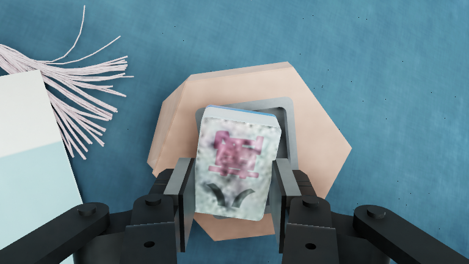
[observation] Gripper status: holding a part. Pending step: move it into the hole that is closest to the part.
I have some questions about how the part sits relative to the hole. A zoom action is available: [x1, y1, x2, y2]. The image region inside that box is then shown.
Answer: [160, 74, 350, 264]
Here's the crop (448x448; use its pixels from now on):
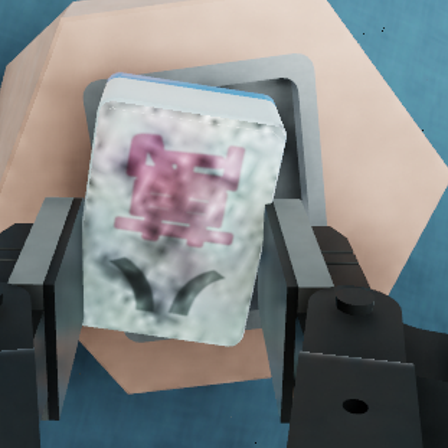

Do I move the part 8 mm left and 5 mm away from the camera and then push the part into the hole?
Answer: Not yet. That move goes the wrong way. Turn the part 16.9 deg counterclockwise, as seen from its tail end. Shift the part 8 mm right and 5 mm away from the camera. Then push it straight in.

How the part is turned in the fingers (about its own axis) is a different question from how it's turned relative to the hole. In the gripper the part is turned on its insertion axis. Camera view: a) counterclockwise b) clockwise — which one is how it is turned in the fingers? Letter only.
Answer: b

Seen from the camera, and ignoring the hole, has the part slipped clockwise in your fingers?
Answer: Yes

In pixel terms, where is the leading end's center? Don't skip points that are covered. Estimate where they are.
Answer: (175, 187)

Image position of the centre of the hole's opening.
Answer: (214, 205)

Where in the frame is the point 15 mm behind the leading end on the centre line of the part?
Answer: (174, 216)

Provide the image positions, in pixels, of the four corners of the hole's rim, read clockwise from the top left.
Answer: (101, 101), (296, 75), (319, 302), (138, 324)

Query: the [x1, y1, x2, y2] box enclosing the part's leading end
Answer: [80, 68, 276, 297]

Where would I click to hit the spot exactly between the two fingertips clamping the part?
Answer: (171, 262)

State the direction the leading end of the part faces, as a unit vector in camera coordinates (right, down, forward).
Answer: [0.01, -0.29, 0.96]

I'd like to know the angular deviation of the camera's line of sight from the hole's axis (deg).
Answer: 22.3

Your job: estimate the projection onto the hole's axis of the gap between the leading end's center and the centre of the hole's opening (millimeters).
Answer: 2

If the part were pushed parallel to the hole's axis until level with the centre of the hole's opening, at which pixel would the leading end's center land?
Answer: (175, 184)

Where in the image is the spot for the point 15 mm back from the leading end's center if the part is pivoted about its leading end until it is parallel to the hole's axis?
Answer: (174, 217)
